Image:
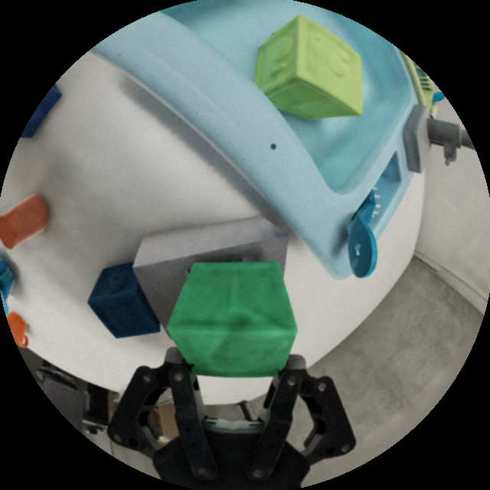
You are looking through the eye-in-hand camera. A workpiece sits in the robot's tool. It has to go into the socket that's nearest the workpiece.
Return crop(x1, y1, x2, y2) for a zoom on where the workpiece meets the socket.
crop(130, 200, 360, 430)
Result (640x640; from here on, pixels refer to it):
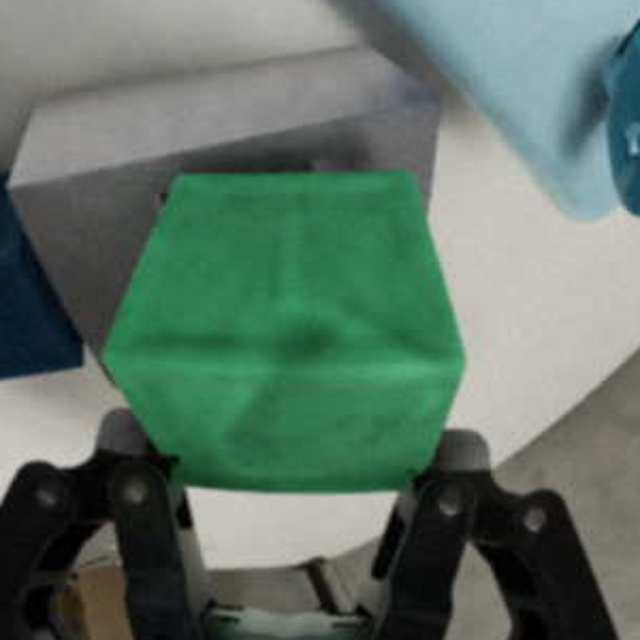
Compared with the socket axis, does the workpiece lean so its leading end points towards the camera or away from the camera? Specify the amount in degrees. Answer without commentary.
Away, 7°
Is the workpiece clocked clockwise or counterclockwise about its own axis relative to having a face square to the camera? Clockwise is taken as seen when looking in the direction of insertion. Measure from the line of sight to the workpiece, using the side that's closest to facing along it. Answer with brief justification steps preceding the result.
Across its leading end, its midline runs from [195, 257] to [405, 255]
Square to the camera, that would run from [194, 250] to [404, 262]
So it's rolled about 5° counterclockwise
=> Counterclockwise
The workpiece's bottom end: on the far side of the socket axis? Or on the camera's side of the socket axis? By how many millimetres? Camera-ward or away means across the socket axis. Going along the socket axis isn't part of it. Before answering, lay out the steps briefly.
Leading end at [299, 258], socket at [262, 248]
Gap along the axis ≈ 19.5 mm
Pushed straight in, it lands at [277, 213]
Its miss has a component of 25.7 px towards the camera
Scale that way ≈ 2.5 px/mm
Offset = 25.7 / 2.5 = 10.3 mm
=> Camera's side, 10.3 mm
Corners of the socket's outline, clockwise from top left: [151, 195], [348, 151], [347, 283], [192, 325]
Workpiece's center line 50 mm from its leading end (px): [290, 435]
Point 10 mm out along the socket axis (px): [272, 270]
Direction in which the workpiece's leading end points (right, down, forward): [0.00, -0.45, 0.89]
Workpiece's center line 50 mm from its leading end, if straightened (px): [385, 422]
